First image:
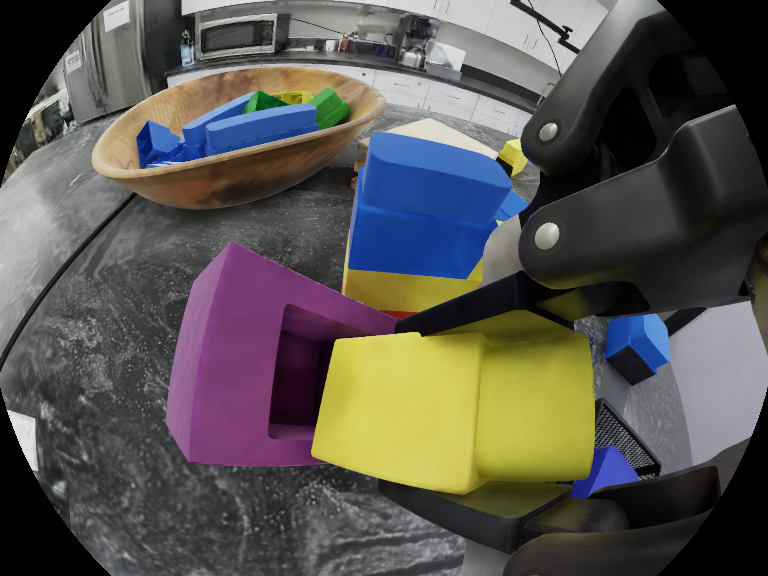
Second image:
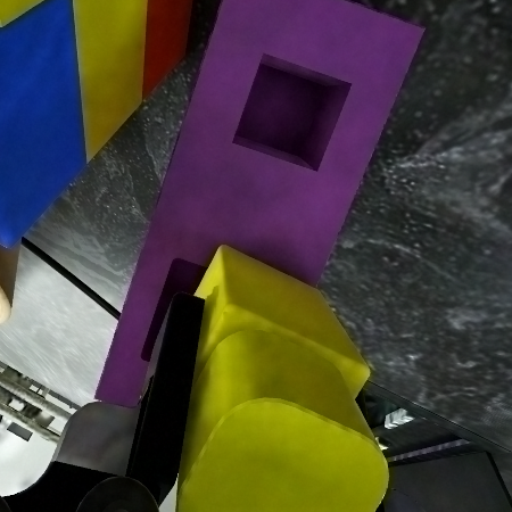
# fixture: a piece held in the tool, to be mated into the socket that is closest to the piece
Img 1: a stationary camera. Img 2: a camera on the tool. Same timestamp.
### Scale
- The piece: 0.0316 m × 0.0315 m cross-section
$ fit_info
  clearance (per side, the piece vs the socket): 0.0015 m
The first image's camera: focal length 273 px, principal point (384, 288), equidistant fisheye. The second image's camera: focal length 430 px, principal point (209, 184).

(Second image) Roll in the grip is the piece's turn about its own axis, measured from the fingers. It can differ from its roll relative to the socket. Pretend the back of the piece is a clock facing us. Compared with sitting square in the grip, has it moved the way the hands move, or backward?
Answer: It has moved the way the hands move, 6°.
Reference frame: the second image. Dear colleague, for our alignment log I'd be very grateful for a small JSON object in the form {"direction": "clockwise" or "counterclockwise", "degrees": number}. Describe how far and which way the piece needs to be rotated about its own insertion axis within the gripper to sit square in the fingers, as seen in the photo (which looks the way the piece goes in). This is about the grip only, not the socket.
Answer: {"direction": "counterclockwise", "degrees": 6}
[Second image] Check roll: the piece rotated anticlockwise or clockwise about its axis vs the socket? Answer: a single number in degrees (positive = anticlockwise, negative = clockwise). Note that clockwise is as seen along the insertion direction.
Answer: -8
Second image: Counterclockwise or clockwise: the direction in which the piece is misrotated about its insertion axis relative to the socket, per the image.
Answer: clockwise
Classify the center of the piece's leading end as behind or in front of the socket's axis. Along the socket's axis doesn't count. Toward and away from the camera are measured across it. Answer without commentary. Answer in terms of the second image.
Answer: in front
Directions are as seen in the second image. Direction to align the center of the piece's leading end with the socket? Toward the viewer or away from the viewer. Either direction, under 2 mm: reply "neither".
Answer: away
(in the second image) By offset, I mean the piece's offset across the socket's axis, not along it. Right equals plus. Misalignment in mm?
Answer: 10 mm
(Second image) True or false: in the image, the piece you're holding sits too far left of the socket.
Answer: False
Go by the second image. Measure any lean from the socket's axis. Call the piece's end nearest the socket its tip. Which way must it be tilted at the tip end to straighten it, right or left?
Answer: right
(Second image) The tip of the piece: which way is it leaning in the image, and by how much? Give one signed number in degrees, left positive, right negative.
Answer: 2°
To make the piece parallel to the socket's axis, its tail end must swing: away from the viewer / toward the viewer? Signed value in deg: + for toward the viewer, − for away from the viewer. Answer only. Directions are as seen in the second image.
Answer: -2
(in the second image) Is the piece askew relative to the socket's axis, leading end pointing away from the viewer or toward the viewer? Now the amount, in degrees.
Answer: away, 2°
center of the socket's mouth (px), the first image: (328, 379)
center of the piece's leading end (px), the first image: (362, 407)
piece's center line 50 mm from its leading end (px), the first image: (550, 411)
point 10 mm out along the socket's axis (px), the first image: (354, 380)
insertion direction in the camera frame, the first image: [-0.78, 0.22, 0.59]
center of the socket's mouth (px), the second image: (211, 326)
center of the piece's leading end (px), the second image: (245, 315)
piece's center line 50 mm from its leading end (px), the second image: (273, 454)
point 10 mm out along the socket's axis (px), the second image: (210, 346)
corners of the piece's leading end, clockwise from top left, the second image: (221, 242), (322, 291), (268, 383), (170, 338)
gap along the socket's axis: 5 mm
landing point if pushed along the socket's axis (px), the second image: (244, 307)
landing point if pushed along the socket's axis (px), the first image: (350, 406)
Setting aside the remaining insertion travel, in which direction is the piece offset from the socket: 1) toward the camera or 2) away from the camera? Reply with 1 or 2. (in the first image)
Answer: 2
